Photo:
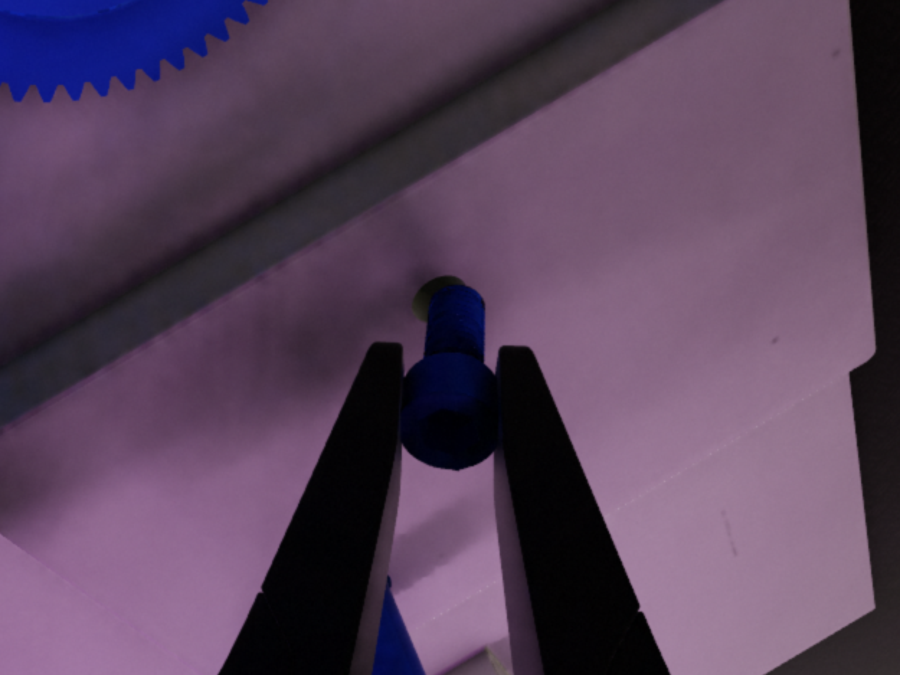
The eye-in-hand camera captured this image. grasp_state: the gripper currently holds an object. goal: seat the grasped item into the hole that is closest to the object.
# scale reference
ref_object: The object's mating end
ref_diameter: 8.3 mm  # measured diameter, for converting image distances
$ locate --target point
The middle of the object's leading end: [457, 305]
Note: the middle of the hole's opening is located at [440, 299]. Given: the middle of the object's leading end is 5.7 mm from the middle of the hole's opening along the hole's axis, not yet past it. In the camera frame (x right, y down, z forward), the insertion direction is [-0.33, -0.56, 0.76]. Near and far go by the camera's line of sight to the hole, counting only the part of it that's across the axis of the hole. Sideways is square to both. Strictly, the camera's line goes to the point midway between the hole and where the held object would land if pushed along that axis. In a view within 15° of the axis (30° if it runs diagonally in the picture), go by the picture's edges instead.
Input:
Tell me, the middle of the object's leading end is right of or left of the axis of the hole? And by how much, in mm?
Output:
right, 2 mm
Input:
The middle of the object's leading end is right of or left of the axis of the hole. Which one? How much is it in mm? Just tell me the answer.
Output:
right, 2 mm
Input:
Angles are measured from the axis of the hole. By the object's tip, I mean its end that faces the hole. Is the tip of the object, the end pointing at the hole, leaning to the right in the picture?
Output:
Yes
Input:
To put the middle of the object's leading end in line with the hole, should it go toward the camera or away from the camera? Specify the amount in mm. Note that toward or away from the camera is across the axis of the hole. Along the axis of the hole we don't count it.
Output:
away, 3 mm
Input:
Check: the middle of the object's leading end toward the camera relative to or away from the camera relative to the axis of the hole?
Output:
toward
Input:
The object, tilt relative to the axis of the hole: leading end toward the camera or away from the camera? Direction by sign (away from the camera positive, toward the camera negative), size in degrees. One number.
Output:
19
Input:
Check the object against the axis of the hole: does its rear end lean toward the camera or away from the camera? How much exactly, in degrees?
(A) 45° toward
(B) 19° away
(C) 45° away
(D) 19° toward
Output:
D
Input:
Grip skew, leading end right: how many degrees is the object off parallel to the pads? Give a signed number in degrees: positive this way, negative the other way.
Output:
3
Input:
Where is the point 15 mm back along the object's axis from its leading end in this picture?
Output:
[451, 368]
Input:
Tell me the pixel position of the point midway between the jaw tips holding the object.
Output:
[440, 359]
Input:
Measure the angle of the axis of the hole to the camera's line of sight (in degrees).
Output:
46°
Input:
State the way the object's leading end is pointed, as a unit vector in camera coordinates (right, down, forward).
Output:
[0.13, -0.49, 0.86]
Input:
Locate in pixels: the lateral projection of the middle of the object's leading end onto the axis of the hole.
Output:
[454, 323]
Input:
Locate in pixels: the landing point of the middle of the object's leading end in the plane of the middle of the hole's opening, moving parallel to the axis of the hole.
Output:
[442, 282]
